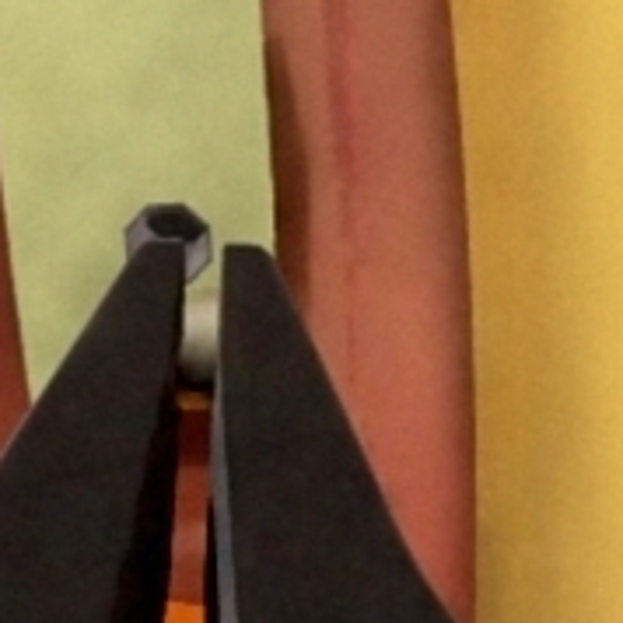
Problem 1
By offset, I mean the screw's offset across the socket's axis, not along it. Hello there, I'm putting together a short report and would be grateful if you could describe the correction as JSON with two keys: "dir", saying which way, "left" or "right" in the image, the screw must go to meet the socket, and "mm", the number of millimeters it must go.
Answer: {"dir": "left", "mm": 5.9}
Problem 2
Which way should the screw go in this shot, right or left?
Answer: It should go left.
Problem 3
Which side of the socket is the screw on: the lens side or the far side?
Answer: the far side
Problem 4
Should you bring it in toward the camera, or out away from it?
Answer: In toward the camera
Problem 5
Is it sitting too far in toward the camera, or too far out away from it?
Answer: Too far out away from it
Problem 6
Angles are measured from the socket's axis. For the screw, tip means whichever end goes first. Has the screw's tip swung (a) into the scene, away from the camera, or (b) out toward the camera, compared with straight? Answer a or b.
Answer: a
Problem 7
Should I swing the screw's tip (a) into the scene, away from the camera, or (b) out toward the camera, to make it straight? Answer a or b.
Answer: b
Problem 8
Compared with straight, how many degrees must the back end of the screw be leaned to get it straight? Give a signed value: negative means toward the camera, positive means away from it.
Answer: +17°
